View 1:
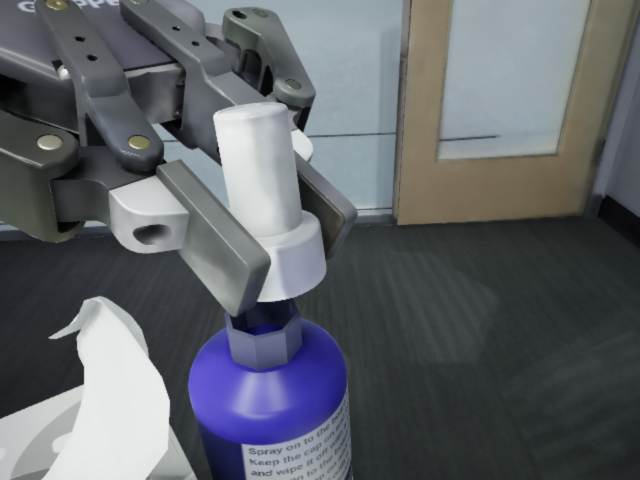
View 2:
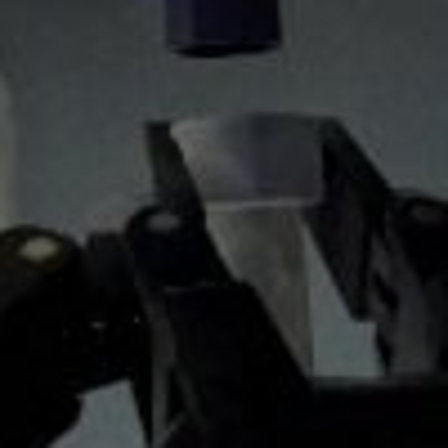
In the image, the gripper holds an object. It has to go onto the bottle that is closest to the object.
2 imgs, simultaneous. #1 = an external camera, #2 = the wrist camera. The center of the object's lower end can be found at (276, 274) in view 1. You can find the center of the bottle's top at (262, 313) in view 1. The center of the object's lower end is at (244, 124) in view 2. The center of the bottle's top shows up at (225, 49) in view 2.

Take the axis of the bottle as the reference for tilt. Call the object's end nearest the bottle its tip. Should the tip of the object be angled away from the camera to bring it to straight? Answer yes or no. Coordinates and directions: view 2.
no
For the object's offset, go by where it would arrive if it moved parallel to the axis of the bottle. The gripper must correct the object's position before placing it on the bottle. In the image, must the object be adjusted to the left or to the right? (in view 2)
To the left
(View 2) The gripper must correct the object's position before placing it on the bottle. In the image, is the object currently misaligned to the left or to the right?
To the right
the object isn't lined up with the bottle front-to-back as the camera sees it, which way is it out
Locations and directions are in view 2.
back, away from the camera
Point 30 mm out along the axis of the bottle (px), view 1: (252, 224)
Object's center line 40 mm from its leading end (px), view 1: (254, 134)
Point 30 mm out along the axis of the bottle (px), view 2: (235, 210)
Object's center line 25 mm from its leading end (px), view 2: (254, 259)
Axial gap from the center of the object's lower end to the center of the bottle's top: 1.41 cm
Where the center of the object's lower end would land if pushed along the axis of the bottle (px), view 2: (239, 52)
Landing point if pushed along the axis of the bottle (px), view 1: (280, 313)
